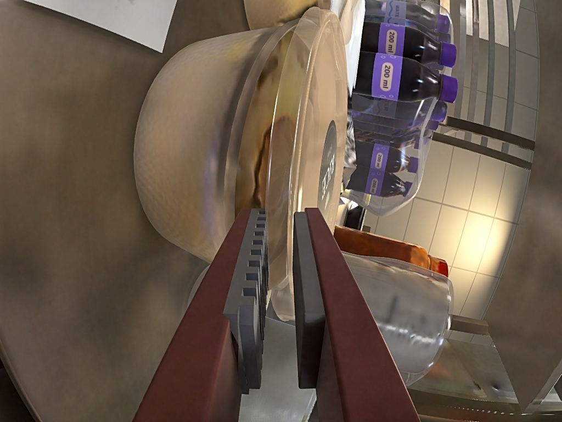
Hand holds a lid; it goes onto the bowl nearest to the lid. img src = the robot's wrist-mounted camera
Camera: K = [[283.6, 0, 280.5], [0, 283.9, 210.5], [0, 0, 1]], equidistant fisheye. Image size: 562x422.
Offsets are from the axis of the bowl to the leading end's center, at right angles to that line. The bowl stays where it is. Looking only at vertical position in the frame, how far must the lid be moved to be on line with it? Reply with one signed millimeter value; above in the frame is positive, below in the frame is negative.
+1.7 mm
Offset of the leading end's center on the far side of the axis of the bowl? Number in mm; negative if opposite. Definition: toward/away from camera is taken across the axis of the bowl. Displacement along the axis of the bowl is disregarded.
-8.5
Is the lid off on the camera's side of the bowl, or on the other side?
the camera's side
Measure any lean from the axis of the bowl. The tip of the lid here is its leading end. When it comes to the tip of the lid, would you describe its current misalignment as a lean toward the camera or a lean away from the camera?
Toward
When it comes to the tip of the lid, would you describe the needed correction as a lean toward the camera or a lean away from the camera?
Away
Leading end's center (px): (319, 165)
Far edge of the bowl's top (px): (329, 165)
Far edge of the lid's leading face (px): (335, 168)
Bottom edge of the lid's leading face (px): (302, 304)
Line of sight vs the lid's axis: 81 degrees
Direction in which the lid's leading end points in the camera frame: [-0.95, -0.14, 0.27]
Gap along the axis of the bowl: 10.5 mm
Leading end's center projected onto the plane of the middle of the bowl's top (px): (299, 162)
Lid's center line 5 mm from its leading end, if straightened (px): (328, 167)
